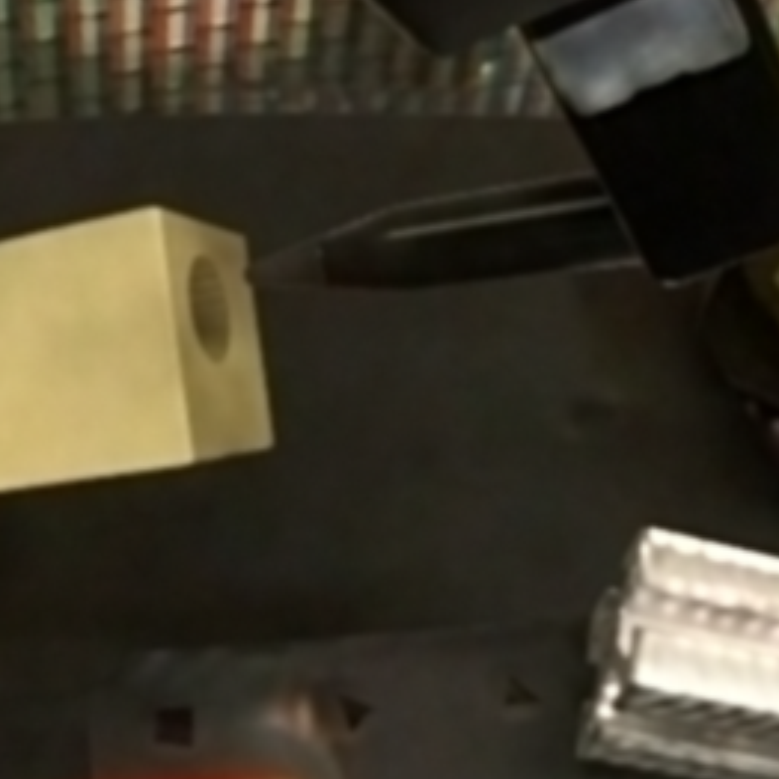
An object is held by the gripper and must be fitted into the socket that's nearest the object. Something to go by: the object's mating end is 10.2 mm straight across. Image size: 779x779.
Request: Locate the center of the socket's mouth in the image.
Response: (210, 308)

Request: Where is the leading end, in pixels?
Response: (247, 276)

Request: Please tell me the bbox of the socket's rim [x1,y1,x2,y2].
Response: [187, 254, 230, 363]

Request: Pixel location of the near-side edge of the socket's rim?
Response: (190, 313)

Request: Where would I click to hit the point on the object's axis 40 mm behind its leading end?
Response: (584, 221)

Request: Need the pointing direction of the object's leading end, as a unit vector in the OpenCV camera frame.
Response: [-0.96, 0.12, 0.26]

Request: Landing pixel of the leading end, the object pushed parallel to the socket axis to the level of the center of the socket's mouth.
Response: (191, 286)

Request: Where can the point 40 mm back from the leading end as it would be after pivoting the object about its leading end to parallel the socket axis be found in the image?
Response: (584, 220)

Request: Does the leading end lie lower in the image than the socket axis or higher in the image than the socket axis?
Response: higher

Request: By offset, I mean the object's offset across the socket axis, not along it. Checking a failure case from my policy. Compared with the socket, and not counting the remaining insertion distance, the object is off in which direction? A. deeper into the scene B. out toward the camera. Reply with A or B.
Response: B

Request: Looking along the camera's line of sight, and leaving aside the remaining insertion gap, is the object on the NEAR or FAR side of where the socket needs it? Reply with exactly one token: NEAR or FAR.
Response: NEAR
